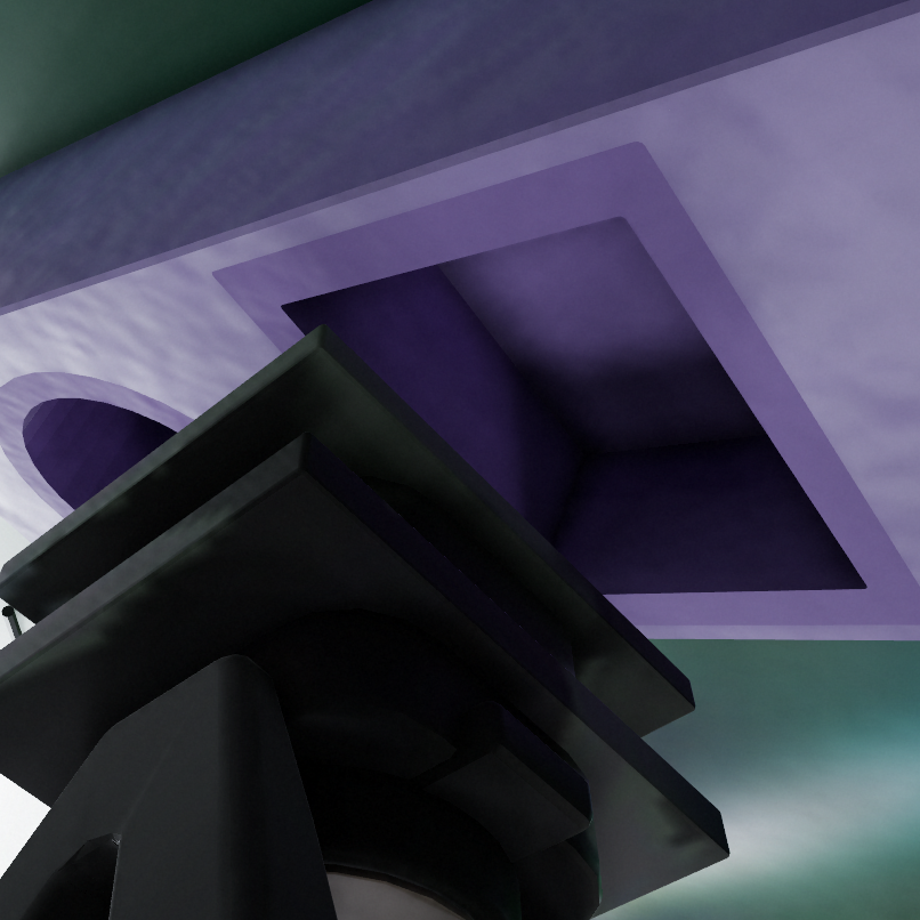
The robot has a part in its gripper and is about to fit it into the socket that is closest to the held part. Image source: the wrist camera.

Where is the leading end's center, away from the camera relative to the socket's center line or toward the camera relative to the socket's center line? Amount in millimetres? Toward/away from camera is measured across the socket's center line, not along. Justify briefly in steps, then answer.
Leading end at (350, 622), socket at (568, 444)
Gap along the axis ≈ 29.0 mm
Pushed straight in, it lands at (455, 394)
Its miss has a component of 2.9 px toward the camera
Scale that way ≈ 5.38 px/mm
Offset = 2.9 / 5.38 = 0.5 mm
Final answer: toward, 0.5 mm

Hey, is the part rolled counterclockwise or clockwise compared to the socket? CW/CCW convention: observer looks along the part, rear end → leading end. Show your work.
Across its leading end, its midline runs from (150, 450) to (520, 767)
Matched to the socket, that would run from (180, 431) to (492, 780)
So it's rolled about 8° counterclockwise
Final answer: counterclockwise

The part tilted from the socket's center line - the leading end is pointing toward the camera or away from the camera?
away

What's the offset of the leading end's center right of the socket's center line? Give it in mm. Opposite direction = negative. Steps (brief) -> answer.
Leading end at (350, 622), socket at (568, 444)
Gap along the axis ≈ 29.0 mm
Pushed straight in, it lands at (455, 394)
Its miss has a component of 124.5 px left
Scale that way ≈ 9.41 px/mm
Offset = 124.5 / 9.41 = 13.2 mm
Final answer: -13.2
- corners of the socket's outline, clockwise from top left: (278, 305), (623, 215), (868, 588), (533, 596)
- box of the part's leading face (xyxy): [1, 319, 691, 845]
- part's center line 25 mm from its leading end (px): (332, 852)
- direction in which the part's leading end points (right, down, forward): [0.06, -0.53, 0.85]
